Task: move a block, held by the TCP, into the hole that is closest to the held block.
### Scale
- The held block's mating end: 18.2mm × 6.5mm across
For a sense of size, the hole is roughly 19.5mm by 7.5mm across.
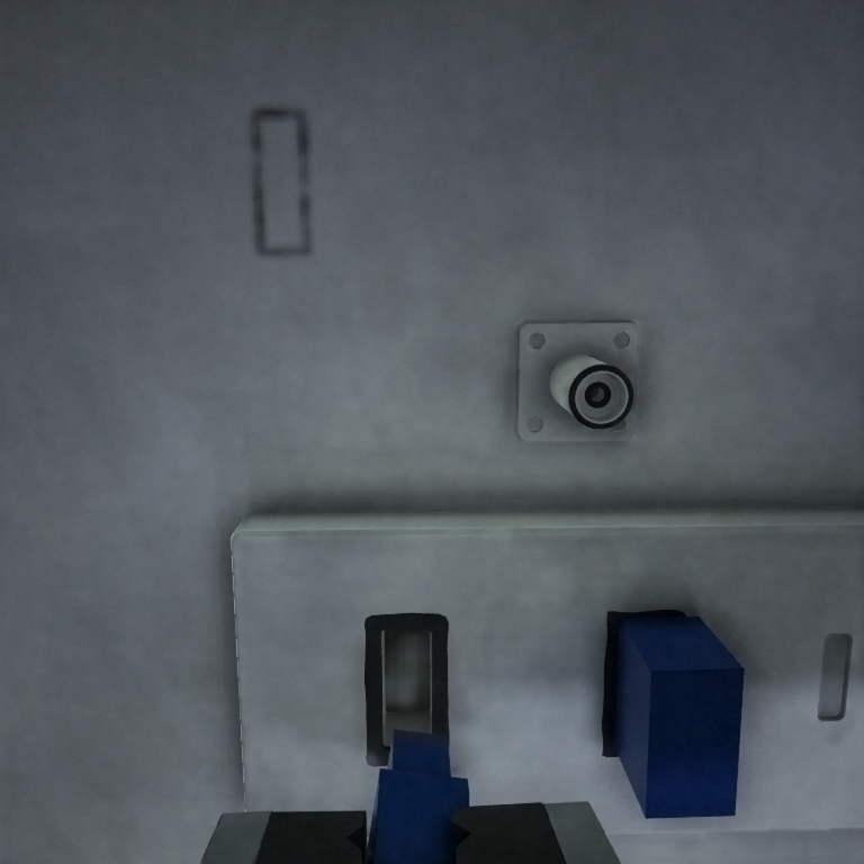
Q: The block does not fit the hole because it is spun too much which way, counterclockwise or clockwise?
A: clockwise
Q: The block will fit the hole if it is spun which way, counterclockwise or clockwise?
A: counterclockwise
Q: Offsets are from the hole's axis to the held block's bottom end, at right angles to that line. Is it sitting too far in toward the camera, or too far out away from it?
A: Too far out away from it
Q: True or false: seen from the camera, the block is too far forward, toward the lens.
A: False
